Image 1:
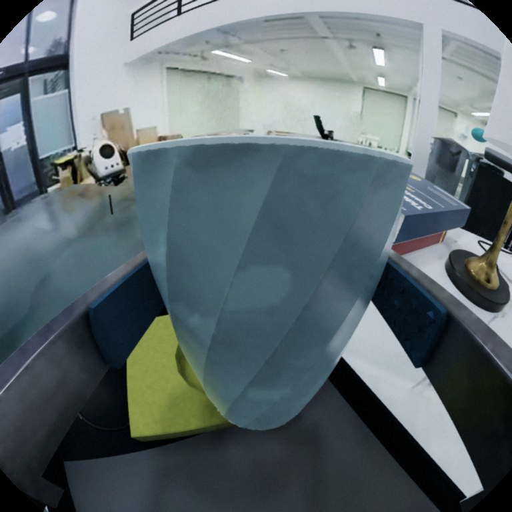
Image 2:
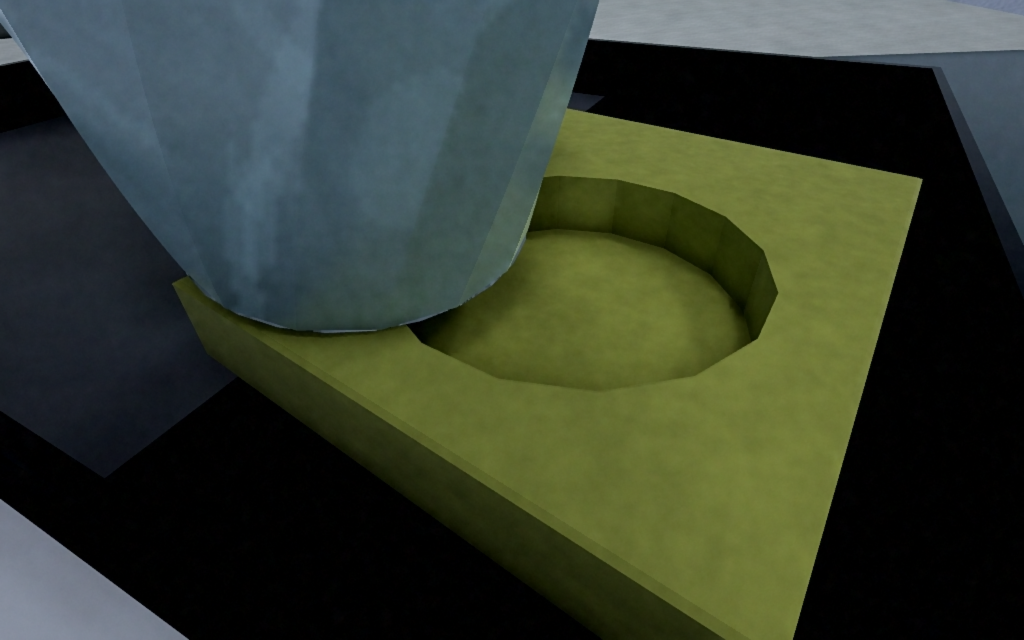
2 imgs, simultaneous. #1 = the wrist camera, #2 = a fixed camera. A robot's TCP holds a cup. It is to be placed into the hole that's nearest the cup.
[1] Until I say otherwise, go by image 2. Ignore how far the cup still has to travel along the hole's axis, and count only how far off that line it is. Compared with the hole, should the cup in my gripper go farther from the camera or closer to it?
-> It should go closer to the camera.
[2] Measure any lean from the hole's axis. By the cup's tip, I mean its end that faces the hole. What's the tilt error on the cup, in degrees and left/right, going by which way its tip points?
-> 4.2° left
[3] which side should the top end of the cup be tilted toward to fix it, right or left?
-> left
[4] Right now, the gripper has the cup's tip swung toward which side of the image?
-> Left
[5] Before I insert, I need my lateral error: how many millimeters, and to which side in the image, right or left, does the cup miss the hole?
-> 36 mm, left
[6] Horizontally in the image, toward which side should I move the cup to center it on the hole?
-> The right.
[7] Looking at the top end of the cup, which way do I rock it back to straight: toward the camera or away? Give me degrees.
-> Away from the camera, 8.6°
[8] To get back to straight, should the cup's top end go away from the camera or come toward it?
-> Away
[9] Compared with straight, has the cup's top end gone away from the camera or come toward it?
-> Toward
